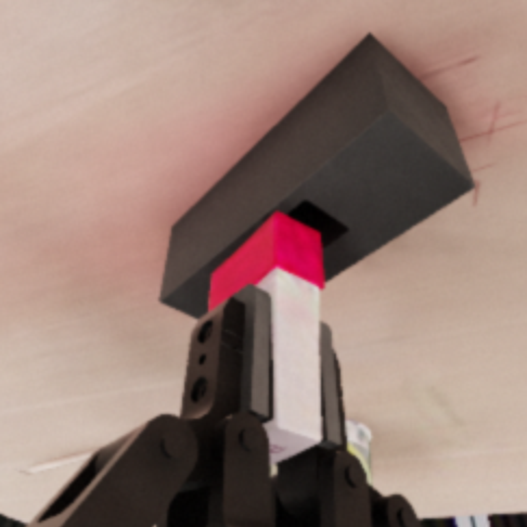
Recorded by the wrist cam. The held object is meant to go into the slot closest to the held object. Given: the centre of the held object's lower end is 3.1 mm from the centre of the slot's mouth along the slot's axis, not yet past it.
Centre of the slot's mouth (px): (283, 248)
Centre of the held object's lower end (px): (263, 255)
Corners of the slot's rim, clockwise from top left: (223, 264), (305, 198), (350, 229), (266, 288)
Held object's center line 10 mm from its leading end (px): (262, 279)
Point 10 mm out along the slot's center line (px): (284, 271)
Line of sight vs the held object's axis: 49 deg
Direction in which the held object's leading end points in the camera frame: [0.05, -0.79, 0.61]
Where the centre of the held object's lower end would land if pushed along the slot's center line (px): (263, 248)
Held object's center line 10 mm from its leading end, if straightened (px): (263, 278)
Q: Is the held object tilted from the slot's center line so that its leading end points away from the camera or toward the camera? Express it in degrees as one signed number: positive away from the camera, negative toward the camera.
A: -1
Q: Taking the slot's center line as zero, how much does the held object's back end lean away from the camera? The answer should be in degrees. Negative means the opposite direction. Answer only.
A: +1
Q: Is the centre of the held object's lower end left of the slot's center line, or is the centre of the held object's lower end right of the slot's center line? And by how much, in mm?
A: 6.7 mm left
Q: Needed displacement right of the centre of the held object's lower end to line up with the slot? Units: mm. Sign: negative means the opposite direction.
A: +6.7
